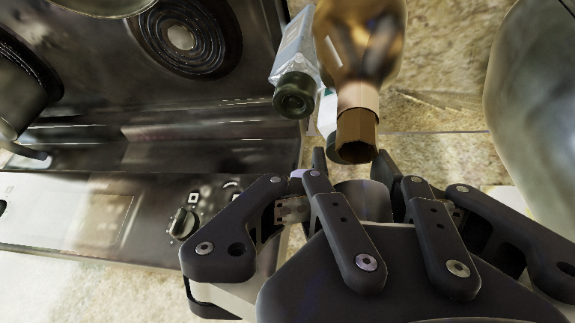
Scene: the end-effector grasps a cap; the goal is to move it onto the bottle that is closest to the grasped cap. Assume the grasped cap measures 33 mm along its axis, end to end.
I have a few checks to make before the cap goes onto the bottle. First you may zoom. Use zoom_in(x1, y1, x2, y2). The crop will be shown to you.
zoom_in(280, 120, 420, 260)
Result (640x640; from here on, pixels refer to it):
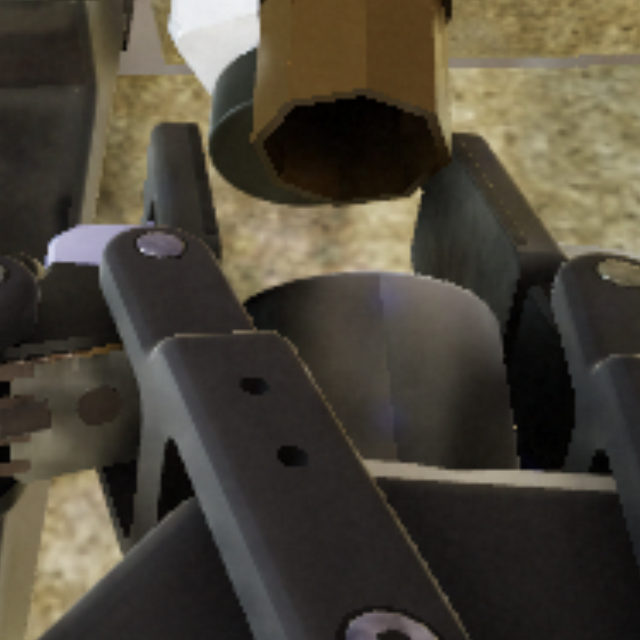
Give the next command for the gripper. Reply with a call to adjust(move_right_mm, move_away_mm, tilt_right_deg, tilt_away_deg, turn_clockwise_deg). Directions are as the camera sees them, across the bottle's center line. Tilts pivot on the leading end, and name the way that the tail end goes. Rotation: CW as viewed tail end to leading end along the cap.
adjust(-0.7, 4.1, -5, -5, 0)
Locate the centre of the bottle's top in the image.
[350, 151]
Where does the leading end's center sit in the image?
[354, 327]
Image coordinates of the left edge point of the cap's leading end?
[218, 331]
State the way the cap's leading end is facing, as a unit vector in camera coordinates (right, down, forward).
[0.06, -0.85, 0.52]
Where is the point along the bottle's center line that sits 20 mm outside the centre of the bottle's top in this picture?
[348, 281]
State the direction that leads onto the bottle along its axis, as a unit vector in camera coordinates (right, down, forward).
[0.16, -0.81, 0.57]
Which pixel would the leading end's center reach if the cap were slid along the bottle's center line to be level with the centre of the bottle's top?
[356, 132]
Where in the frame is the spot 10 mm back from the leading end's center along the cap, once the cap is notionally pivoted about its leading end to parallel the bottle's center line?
[353, 406]
